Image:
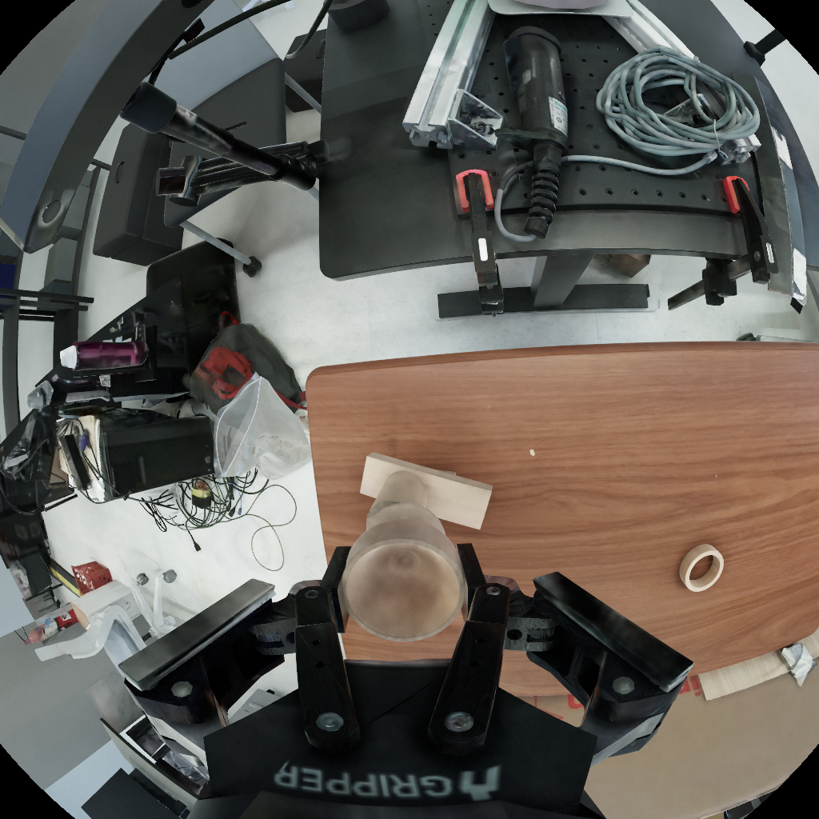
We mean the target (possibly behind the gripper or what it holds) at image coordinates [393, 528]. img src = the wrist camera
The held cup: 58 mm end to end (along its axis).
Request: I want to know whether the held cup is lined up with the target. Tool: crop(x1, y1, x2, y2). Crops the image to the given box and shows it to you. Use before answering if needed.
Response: crop(300, 450, 510, 660)
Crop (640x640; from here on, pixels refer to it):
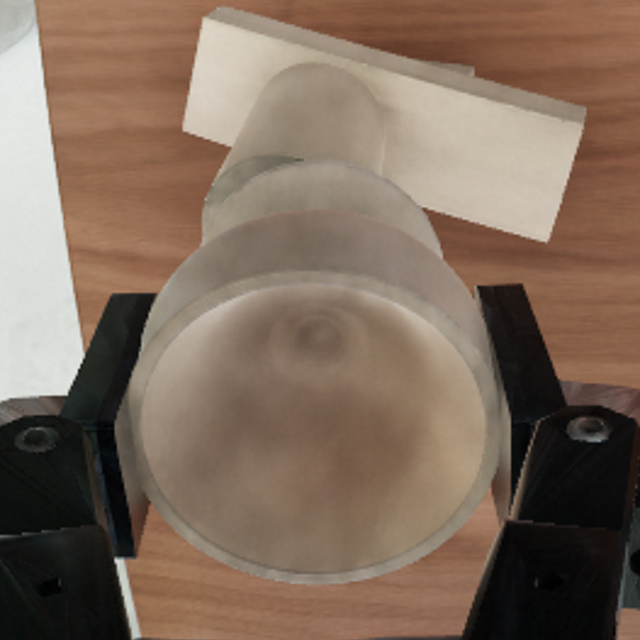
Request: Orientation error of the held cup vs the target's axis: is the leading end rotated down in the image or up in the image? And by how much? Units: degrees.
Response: down, 4 degrees
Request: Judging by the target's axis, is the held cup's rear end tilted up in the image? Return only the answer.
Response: yes
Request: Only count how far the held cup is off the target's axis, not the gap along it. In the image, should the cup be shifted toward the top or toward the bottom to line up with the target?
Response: Toward the top
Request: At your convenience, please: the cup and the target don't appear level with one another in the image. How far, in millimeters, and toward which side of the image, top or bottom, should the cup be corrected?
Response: Toward the top, 3 mm
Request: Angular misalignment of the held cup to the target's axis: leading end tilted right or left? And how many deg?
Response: left, 15 degrees
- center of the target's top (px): [283, 237]
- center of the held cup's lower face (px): [321, 272]
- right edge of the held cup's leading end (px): [442, 273]
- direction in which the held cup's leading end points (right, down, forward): [0.01, -0.02, 1.00]
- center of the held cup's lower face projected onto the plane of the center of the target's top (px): [329, 259]
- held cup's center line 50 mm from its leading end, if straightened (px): [216, 425]
